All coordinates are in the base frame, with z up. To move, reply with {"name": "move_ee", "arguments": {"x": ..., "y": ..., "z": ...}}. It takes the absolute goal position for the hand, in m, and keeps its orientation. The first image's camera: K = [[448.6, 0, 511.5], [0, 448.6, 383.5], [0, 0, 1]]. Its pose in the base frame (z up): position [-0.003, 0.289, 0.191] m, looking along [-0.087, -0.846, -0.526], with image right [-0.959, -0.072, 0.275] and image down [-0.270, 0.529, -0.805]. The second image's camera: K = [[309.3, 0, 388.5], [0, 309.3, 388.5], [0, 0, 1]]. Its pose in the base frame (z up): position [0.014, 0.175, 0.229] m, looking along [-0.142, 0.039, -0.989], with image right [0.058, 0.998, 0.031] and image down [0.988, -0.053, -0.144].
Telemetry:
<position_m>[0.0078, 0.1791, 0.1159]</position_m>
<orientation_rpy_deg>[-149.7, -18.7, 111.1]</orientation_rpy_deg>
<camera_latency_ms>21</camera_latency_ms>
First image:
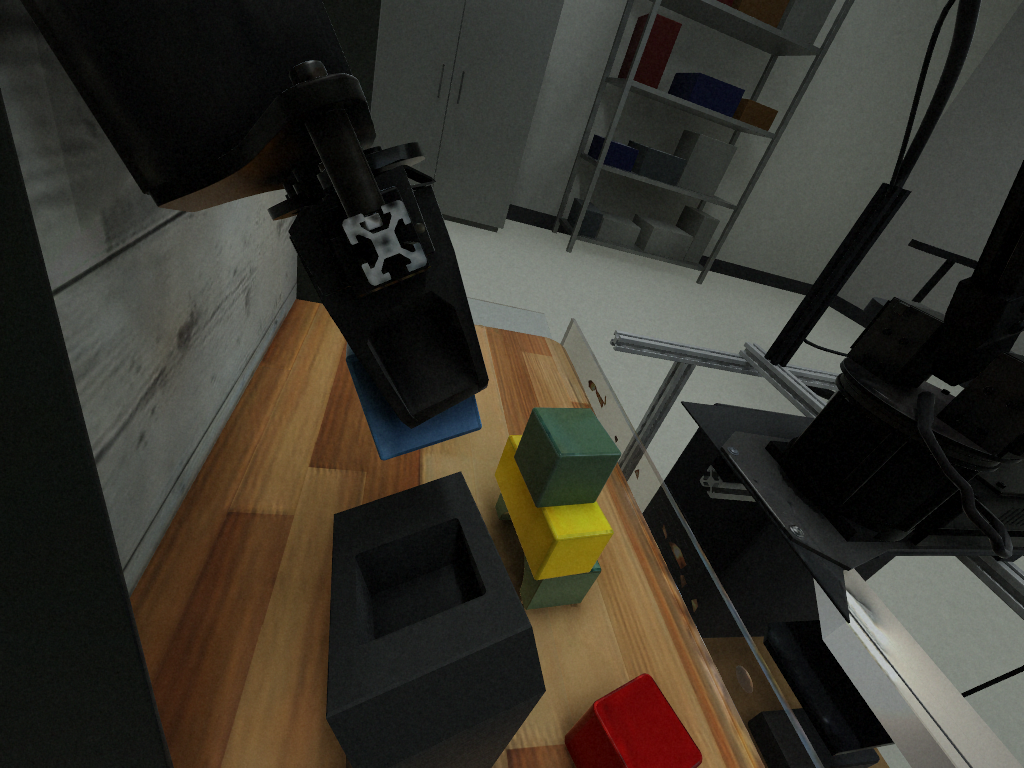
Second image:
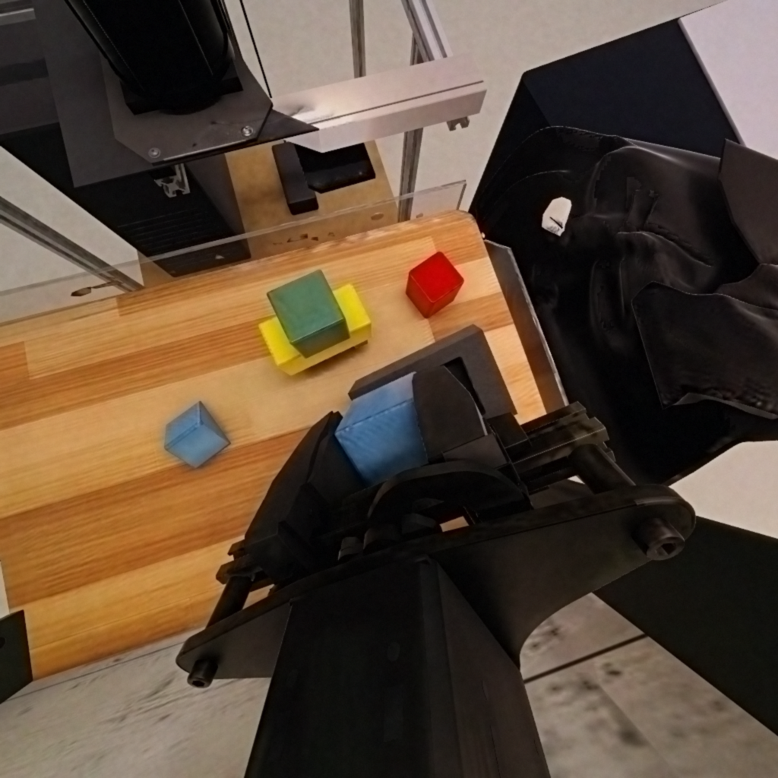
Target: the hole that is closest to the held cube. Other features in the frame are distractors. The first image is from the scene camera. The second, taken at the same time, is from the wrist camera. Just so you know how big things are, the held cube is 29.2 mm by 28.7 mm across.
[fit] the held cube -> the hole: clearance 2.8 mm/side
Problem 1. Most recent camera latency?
21 ms
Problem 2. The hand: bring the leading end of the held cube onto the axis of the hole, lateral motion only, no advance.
{"name": "move_ee", "arguments": {"x": 0.0150, "y": 0.2001, "z": 0.1154}}
